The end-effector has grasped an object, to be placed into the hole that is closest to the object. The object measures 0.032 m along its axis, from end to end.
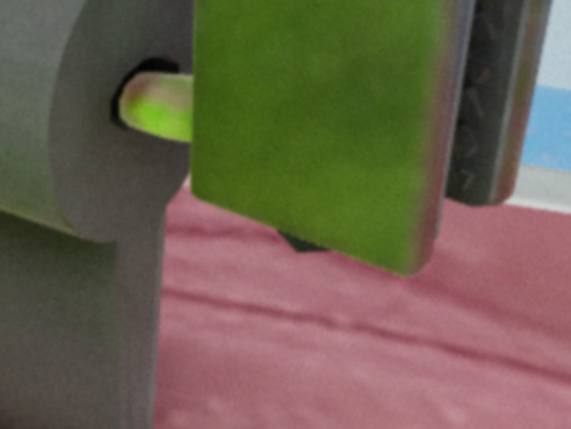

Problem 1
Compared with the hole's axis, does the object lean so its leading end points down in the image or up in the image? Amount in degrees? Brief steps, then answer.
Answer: Leading end at (139, 98)
10 mm back along its center line: (215, 113)
If it were straight, that would be at (216, 120)
The difference has a component of 7.3 px up in the image
At about 9.2 px/mm, that's 7.3 / 9.2 = 0.8 mm
Its tail end leans asin(0.8 / 10) = 5° that way, so its leading end points down in the image
So: down, 5°
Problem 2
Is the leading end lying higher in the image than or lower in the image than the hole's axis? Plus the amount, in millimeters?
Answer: lower, 0.9 mm
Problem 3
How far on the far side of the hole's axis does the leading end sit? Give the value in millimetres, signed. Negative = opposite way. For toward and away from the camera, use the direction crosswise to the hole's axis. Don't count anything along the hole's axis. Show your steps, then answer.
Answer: Leading end at (139, 98), hole at (146, 91)
Gap along the axis ≈ 1.1 mm
Pushed straight in, it lands at (131, 96)
Its miss has a component of 12.8 px closer to the camera
Scale that way ≈ 4.64 px/mm
Offset = 12.8 / 4.64 = 2.8 mm
So: -2.8
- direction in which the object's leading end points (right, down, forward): [-0.89, -0.18, 0.42]
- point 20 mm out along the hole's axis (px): (300, 136)
